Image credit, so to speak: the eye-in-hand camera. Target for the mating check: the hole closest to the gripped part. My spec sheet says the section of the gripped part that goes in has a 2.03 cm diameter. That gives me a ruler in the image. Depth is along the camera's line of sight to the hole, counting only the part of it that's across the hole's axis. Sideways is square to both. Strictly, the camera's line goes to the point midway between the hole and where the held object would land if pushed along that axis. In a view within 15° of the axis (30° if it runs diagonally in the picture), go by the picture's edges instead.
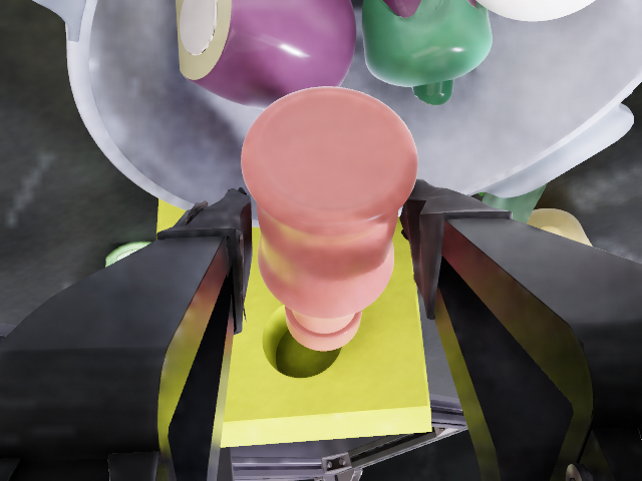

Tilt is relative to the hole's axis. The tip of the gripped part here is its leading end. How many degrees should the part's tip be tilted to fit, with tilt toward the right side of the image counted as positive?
10.5°

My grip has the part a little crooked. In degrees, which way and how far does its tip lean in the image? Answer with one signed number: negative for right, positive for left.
10.5°

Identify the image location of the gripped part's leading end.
[323, 317]

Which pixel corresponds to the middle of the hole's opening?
[302, 337]

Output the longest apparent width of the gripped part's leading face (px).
75 px

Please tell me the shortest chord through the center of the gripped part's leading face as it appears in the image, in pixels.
68 px

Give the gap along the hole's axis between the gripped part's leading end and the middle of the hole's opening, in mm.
7.0 mm

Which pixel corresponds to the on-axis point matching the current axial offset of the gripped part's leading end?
[297, 329]

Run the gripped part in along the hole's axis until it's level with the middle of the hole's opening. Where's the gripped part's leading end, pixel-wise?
[326, 325]
